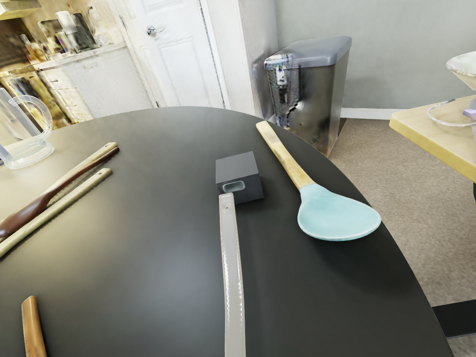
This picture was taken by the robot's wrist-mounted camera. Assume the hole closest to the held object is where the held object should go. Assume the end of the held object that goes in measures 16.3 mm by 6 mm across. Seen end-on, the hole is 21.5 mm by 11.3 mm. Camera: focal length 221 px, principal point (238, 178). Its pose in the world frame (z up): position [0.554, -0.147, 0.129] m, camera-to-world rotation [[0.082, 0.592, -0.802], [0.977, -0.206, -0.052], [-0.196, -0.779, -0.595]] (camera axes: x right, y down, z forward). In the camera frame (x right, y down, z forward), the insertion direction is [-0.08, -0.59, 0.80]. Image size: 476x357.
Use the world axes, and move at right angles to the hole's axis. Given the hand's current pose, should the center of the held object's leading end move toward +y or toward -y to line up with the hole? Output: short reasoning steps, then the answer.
Move to the right ≈ 9.2 mm, along [0.00, 0.99, -0.15]
Move further from the camera ≈ -4.0 mm, along [0.00, -0.15, -0.99]
y: 9.2 × 0.99 + -4.0 × -0.15 = 9.7 mm
Answer: +y
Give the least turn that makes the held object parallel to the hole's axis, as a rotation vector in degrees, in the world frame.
[0, -2, 0]
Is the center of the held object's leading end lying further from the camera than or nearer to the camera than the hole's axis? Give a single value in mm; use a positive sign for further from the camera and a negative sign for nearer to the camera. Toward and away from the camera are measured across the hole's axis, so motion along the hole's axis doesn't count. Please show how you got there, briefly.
Leading end at (226, 194), hole at (233, 187)
Gap along the axis ≈ 7.4 mm
Pushed straight in, it lands at (225, 190)
Its miss has a component of 2.8 px further from the camera
Scale that way ≈ 0.7 px/mm
Offset = 2.8 / 0.7 = 4.0 mm
Answer: 4.0
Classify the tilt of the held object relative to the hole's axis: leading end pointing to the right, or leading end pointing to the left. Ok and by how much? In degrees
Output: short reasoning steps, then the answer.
Leading end at (226, 194)
50 mm back along its center line: (228, 231)
If it were straight, that would be at (228, 230)
The difference has a component of 0.1 px to the right
At about 1.1 px/mm, that's 0.1 / 1.1 = 0.1 mm
Its tail end leans asin(0.1 / 50) = 0° that way
Answer: 0 deg
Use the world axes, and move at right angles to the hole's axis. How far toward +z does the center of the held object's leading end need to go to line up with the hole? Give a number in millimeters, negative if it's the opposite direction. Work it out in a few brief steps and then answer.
Move to the right ≈ 9.2 mm, along [0.00, 0.99, -0.15]
Move further from the camera ≈ -4.0 mm, along [0.00, -0.15, -0.99]
z: 9.2 × -0.15 + -4.0 × -0.99 = 2.6 mm
Answer: 2.6
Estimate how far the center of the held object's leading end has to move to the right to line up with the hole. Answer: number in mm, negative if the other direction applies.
9.2
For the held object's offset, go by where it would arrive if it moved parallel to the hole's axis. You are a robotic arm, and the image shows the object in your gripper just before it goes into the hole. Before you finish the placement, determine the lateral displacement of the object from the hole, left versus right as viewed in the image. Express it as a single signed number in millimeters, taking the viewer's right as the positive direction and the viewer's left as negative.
-9.2 mm
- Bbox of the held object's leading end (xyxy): [219, 191, 233, 197]
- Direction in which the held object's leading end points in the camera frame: [-0.09, -0.61, 0.78]
